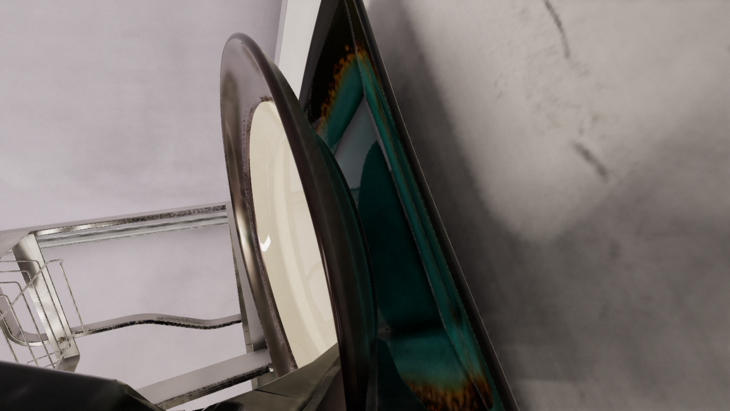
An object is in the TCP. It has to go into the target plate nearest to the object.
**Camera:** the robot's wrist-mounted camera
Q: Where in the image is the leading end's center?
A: (315, 250)
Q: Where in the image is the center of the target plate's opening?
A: (339, 248)
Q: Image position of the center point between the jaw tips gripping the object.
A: (365, 329)
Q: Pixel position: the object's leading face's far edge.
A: (289, 256)
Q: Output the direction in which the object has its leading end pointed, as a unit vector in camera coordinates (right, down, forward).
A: [0.87, -0.18, 0.45]
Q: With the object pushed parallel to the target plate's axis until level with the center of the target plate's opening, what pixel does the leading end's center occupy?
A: (337, 246)
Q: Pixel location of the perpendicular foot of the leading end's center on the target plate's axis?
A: (316, 252)
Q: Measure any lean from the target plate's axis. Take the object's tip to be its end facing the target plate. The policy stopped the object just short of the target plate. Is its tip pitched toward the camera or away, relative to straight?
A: Its tip is pitched away from the camera.
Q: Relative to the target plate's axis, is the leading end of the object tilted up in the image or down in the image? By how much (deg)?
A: up, 4°
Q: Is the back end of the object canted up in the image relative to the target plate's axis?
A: no
